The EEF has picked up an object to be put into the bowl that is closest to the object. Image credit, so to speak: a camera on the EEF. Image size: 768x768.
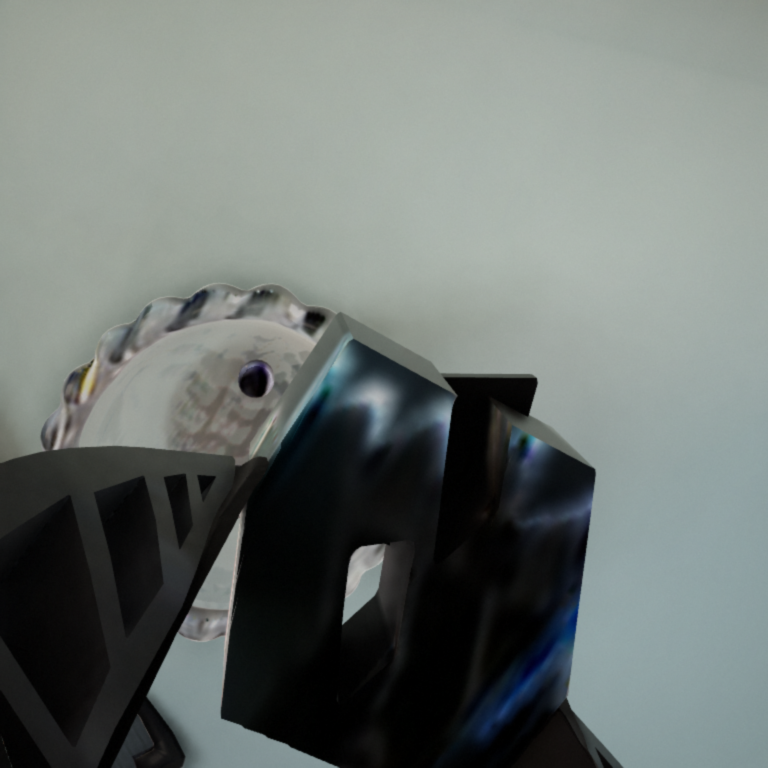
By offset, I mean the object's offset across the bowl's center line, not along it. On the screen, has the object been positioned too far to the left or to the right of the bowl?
It has been positioned too far to the right.
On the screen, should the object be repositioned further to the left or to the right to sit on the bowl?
It should be repositioned further to the left.
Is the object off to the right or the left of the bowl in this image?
The right
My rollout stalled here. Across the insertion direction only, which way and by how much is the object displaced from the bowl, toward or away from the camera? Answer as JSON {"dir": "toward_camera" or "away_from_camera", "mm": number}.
{"dir": "toward_camera", "mm": 22.8}
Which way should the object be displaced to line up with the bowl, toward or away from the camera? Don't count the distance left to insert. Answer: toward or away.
away
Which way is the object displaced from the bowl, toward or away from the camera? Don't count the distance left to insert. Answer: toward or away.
toward
